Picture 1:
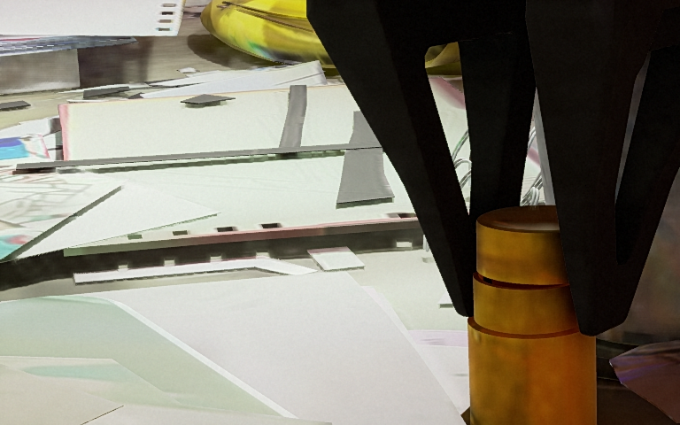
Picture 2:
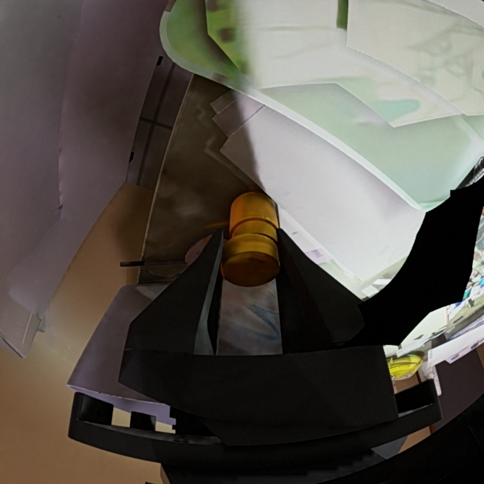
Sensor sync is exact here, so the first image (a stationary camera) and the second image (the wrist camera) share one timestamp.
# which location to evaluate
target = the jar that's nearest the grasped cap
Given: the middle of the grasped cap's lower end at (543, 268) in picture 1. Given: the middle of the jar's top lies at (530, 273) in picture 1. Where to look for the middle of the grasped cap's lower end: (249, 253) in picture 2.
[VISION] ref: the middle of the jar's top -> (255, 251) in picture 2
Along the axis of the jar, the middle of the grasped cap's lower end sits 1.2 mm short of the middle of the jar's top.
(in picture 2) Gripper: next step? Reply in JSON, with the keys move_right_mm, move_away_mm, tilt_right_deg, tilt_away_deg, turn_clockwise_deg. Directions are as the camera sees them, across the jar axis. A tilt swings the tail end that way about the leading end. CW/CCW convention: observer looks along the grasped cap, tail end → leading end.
{"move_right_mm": 3.0, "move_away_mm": -0.5, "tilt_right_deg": -1, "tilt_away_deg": -3, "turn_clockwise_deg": 0}
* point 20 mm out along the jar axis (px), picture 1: (528, 182)
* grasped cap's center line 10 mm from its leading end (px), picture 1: (543, 222)
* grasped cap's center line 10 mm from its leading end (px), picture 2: (250, 269)
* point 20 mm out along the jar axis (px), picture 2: (257, 282)
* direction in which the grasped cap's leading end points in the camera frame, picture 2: [-0.02, -0.71, 0.70]
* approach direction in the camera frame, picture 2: [0.00, -0.68, 0.74]
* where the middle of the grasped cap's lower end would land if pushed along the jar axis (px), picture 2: (249, 252)
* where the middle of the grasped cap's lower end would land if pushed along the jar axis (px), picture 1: (543, 274)
